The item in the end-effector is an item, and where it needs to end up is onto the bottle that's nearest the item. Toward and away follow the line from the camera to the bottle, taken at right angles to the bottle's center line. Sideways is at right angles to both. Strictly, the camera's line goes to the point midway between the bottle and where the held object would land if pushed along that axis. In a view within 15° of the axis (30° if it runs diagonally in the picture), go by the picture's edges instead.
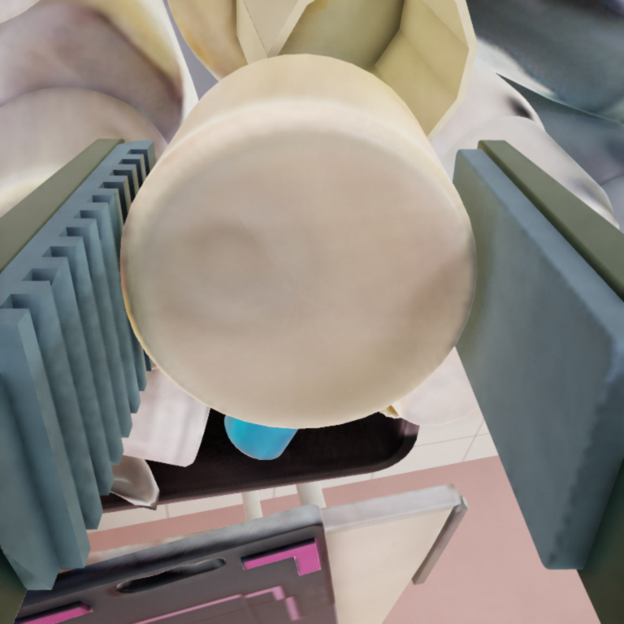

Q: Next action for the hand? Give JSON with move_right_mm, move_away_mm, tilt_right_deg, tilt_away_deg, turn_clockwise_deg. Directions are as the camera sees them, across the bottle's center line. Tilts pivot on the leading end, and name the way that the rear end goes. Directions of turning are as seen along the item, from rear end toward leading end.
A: {"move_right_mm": 17.3, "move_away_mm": -4.3, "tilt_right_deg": 4, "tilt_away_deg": 21, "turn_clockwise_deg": 0}
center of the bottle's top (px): (372,79)
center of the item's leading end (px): (302,194)
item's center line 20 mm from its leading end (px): (303,248)
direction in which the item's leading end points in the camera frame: [-0.02, -0.50, 0.86]
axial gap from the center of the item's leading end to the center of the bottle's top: 10.8 mm
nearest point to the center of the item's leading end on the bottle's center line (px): (395,114)
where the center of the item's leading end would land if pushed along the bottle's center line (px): (286,155)
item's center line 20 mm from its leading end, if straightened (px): (337,283)
